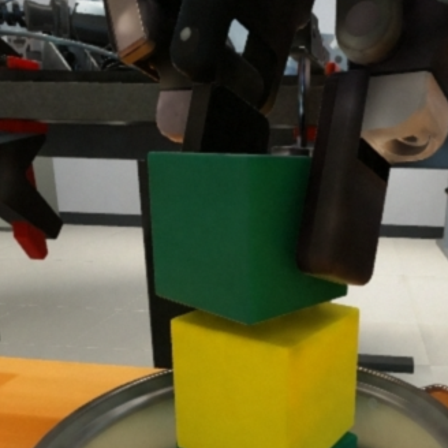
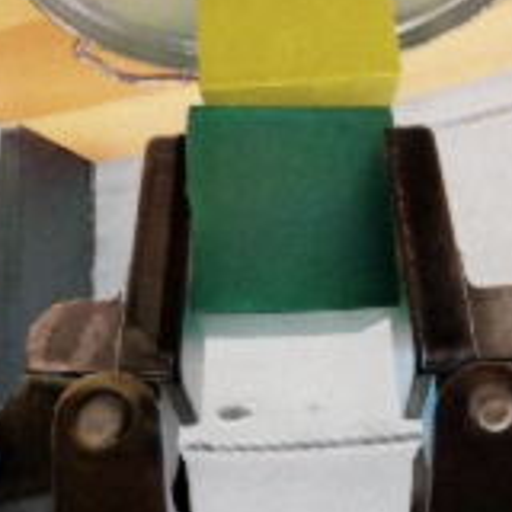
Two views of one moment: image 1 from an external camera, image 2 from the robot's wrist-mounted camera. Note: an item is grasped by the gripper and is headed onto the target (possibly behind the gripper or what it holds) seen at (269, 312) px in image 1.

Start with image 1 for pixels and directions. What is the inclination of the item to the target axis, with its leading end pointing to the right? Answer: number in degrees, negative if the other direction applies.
0

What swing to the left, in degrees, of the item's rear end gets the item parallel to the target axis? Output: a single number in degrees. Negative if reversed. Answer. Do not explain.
0

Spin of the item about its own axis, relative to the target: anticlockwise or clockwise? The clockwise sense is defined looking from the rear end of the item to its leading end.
clockwise

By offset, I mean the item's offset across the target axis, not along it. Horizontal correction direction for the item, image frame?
right

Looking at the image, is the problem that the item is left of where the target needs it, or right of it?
It's left of it.

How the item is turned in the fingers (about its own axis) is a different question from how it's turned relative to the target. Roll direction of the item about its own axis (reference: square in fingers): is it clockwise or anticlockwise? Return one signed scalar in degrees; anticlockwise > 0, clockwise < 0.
-11

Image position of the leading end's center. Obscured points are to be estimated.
(253, 296)

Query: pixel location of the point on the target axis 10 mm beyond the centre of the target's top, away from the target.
(269, 266)

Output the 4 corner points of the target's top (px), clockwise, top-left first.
(167, 318), (256, 286), (361, 307), (289, 349)

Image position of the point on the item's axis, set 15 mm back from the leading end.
(253, 225)

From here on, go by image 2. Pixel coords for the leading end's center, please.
(277, 141)

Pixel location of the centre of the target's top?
(300, 120)

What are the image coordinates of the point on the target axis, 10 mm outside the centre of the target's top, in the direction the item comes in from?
(305, 180)

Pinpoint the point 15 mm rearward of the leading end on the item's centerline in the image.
(282, 234)

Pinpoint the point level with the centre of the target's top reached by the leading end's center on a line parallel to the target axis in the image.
(275, 123)

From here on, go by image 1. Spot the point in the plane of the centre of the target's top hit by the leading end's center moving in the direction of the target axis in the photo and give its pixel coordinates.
(253, 309)
